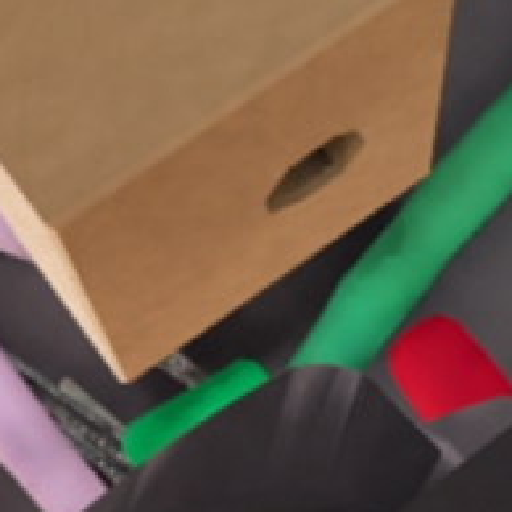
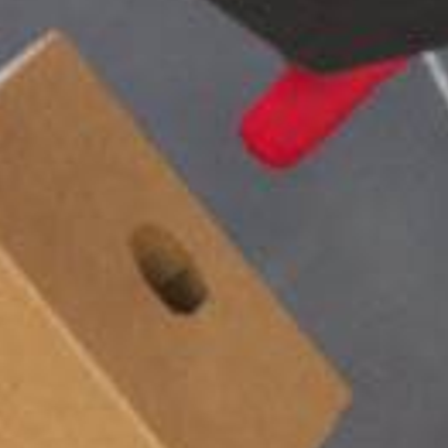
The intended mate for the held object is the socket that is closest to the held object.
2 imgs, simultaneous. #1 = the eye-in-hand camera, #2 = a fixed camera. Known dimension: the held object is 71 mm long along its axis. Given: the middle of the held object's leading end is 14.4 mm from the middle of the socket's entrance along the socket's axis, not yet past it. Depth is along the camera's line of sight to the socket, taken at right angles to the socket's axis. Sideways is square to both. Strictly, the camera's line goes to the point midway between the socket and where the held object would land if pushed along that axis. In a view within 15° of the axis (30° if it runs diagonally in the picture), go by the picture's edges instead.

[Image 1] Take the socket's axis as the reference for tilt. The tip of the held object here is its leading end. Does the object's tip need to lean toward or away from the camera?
It needs to lean toward the camera.
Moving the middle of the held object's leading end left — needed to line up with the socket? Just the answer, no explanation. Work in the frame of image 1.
No
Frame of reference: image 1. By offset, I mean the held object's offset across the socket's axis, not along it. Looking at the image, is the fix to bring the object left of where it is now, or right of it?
The fix is to bring it right.
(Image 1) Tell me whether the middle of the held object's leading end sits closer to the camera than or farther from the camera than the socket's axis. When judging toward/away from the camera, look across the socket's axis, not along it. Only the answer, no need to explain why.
Closer
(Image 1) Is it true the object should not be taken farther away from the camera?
No
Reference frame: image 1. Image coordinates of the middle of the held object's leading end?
x=410, y=330
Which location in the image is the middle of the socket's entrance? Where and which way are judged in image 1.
x=315, y=171
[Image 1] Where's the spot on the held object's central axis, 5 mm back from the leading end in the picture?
x=452, y=388
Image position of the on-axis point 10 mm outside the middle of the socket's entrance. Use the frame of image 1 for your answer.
x=398, y=278
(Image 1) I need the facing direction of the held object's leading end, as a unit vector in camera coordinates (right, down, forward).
[-0.54, -0.77, 0.34]
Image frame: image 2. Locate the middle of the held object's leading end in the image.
x=257, y=150
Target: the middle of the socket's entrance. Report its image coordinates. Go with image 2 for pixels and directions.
x=170, y=270
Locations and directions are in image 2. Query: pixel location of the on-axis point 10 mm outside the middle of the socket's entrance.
x=258, y=207
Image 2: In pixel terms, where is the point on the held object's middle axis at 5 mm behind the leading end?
x=298, y=113
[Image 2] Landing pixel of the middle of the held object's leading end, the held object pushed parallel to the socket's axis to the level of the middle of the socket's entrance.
x=130, y=242
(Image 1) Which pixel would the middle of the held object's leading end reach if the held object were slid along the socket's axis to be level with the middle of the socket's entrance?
x=287, y=170
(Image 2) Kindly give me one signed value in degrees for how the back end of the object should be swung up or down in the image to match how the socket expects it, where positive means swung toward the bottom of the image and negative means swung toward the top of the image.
+5°
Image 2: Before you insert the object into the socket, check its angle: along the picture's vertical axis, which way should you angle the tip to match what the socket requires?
Up
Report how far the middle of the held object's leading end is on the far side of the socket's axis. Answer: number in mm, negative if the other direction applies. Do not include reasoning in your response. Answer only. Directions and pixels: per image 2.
-2.8
